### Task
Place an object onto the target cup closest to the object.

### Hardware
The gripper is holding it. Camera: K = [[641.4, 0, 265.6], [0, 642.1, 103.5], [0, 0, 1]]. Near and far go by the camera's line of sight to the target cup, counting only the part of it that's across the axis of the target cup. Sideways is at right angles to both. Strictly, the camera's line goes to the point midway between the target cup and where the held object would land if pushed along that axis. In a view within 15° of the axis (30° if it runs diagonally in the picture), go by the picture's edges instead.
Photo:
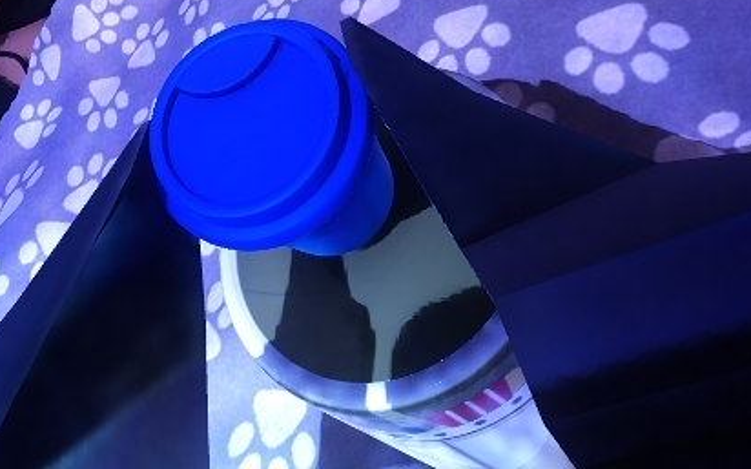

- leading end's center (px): [331, 192]
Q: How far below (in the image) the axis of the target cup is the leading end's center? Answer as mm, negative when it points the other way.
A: -0.1
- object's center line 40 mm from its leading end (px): [251, 124]
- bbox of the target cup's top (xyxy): [221, 63, 552, 414]
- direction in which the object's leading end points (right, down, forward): [0.40, 0.38, 0.83]
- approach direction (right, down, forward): [0.56, 0.47, 0.68]
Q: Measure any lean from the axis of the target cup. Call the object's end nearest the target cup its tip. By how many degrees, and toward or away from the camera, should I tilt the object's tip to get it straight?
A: 13.6 degrees, toward the camera.
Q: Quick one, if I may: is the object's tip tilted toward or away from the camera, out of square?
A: Away
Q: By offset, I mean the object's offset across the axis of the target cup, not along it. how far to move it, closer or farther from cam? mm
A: closer, 4.7 mm
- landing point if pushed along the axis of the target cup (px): [349, 205]
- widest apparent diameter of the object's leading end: 129 px
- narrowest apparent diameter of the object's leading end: 119 px
